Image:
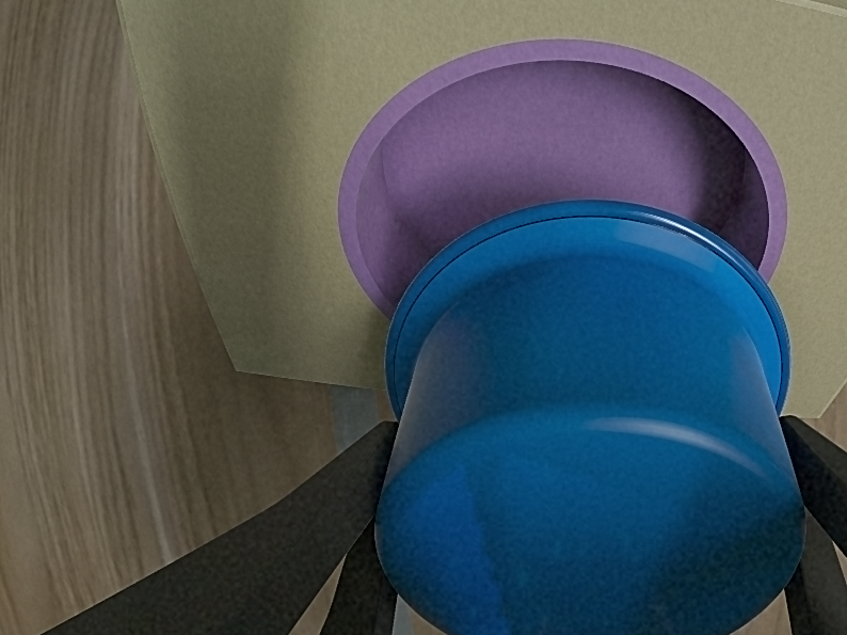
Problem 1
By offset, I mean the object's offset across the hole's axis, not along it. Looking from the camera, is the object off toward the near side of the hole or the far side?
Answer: Far side

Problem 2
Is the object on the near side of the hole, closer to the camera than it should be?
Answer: No

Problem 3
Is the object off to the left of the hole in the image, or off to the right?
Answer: It's off to the right.

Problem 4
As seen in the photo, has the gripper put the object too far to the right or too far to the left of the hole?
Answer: It has put it too far to the right.

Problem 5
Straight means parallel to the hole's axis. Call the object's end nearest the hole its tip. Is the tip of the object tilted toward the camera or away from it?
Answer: away
